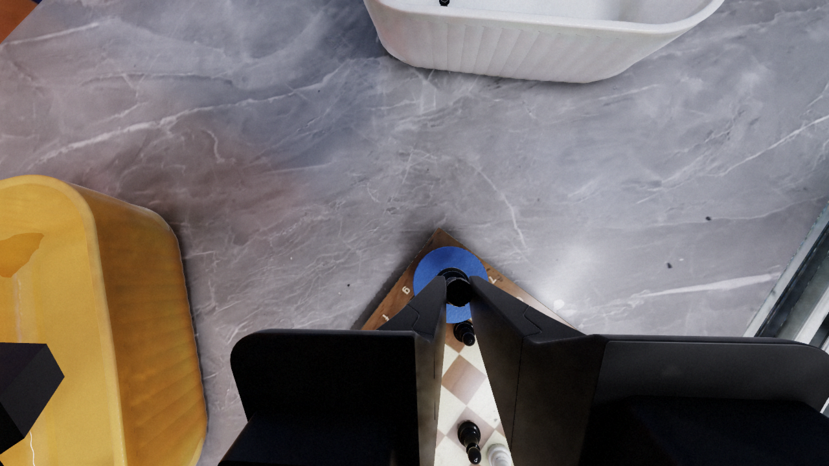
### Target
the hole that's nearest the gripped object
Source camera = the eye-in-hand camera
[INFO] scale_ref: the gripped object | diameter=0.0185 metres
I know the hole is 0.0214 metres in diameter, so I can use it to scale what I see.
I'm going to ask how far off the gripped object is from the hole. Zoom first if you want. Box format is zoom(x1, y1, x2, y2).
zoom(410, 220, 510, 320)
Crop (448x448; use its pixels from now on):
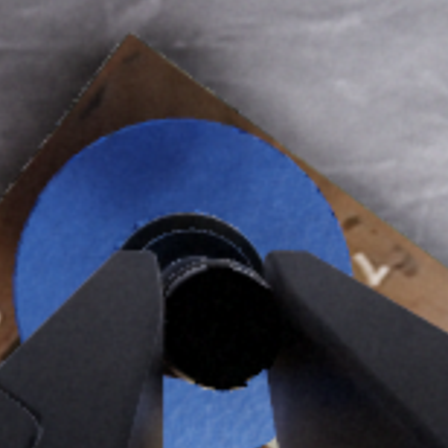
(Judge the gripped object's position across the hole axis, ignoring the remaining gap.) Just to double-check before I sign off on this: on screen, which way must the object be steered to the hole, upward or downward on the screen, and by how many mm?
Downward, 1.9 mm
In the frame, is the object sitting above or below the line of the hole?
Above
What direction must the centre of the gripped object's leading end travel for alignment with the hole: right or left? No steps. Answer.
Right
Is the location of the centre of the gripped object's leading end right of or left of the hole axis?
Left
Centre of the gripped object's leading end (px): (186,293)
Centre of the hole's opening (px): (182,288)
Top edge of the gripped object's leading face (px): (185,211)
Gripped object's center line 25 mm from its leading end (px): (216,323)
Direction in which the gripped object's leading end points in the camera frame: [0.04, 0.11, 0.99]
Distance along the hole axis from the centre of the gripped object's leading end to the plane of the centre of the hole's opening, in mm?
Hard to tell when looking along the axis: about 16 to 32 mm. A look from the side would settle it.
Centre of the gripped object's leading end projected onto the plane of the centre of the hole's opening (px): (165,274)
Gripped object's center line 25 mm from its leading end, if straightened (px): (218,323)
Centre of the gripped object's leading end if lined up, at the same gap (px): (207,311)
